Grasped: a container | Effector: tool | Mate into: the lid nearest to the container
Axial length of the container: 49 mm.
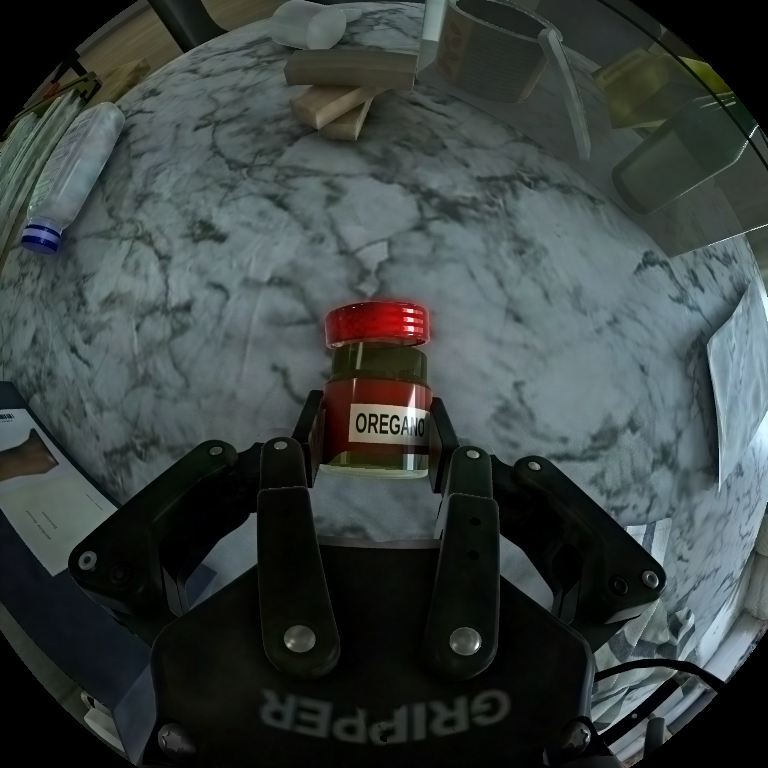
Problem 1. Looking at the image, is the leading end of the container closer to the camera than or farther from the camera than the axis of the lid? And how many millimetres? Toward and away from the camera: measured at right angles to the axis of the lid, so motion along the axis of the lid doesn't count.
Can't tell exactly from this view: probably between 8.0 mm closer and 6.0 mm farther. A closer look or another angle would help.
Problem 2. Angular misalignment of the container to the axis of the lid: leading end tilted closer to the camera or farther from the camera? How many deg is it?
farther, 13°
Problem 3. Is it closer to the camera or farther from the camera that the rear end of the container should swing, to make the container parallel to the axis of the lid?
farther
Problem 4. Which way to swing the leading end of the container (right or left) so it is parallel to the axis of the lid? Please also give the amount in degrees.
left, 6°
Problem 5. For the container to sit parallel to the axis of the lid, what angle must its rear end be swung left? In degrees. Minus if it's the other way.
-6
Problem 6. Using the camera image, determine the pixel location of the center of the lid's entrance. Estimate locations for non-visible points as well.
(378, 344)
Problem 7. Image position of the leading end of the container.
(379, 358)
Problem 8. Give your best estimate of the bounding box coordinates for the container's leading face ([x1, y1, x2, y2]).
[332, 341, 426, 370]
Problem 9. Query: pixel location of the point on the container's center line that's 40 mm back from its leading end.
(375, 453)
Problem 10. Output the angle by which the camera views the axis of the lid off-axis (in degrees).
82°
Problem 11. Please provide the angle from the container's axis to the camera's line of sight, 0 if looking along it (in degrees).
72°
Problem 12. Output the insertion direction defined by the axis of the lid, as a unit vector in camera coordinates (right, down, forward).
[-0.06, -1.00, 0.01]
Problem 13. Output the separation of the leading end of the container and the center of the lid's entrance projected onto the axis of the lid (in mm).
5.8 mm
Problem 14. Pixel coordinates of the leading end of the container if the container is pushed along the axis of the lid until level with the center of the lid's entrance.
(379, 344)
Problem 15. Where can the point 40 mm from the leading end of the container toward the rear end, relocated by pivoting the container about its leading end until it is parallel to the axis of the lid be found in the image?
(385, 451)
